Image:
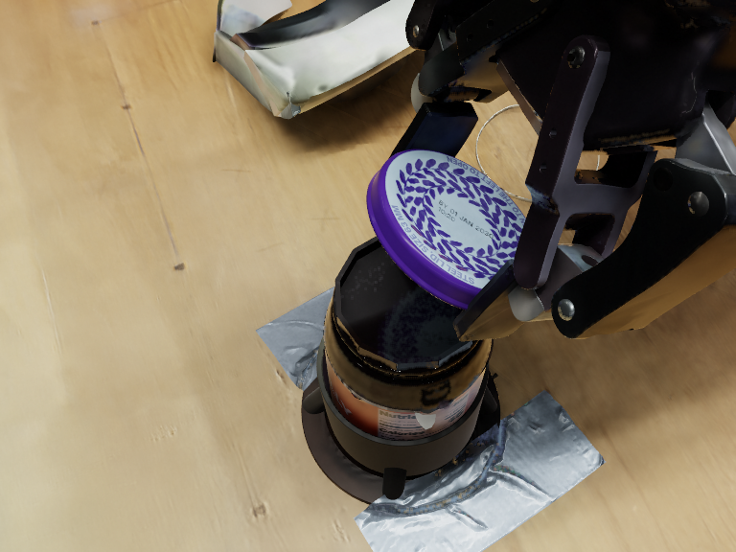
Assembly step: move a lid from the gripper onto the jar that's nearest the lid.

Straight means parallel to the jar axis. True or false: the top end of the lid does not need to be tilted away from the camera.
True

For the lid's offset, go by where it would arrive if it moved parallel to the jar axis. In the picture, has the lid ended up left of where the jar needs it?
No

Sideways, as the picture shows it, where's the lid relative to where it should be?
Too far right

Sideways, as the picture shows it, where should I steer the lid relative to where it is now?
Further left

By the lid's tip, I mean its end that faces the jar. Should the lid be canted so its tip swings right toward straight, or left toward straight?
Right

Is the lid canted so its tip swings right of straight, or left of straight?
Left

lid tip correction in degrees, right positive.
27.2

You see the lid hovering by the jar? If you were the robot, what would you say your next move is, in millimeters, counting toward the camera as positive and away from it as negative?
+4.1 mm
